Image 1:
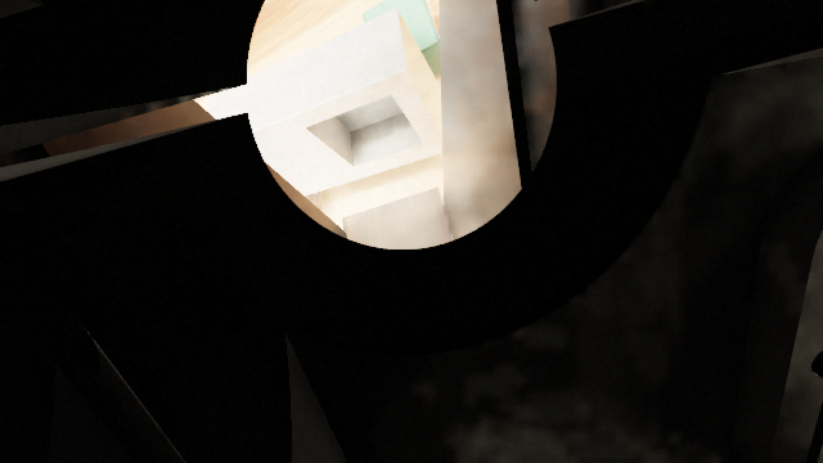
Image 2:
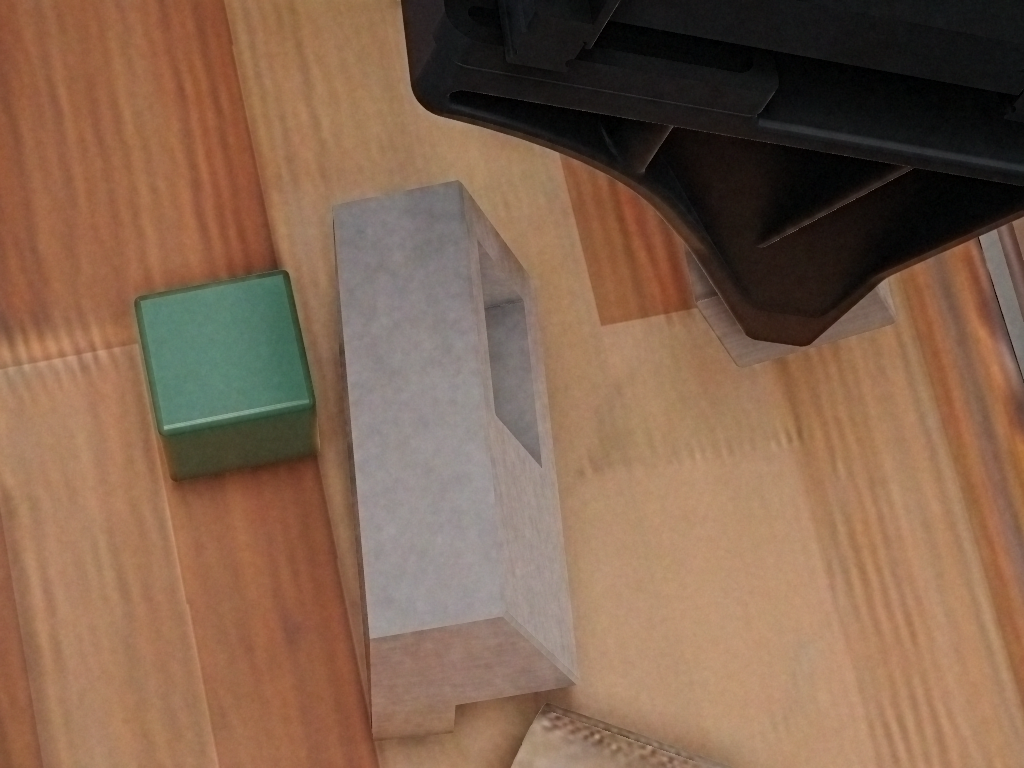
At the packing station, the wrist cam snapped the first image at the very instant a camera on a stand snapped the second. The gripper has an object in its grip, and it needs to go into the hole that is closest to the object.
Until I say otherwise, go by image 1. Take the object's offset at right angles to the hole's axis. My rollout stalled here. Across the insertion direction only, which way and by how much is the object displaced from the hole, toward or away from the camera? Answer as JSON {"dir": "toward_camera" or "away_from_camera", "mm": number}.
{"dir": "toward_camera", "mm": 5.7}
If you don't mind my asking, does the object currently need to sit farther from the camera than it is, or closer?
farther
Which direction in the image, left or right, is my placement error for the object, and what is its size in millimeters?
Right, 8.0 mm
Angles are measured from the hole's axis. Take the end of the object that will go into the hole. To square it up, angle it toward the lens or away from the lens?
Toward the lens
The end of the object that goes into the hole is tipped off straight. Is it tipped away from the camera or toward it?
away
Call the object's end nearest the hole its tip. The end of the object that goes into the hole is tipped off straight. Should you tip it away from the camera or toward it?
toward
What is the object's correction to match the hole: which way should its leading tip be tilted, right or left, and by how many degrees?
Right, 3 degrees
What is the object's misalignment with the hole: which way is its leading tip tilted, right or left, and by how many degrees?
Left, 3 degrees
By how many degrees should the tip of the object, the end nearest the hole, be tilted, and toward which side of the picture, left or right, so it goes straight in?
3° to the right
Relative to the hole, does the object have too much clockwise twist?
Yes.
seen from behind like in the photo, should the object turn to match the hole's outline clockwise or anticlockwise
anticlockwise
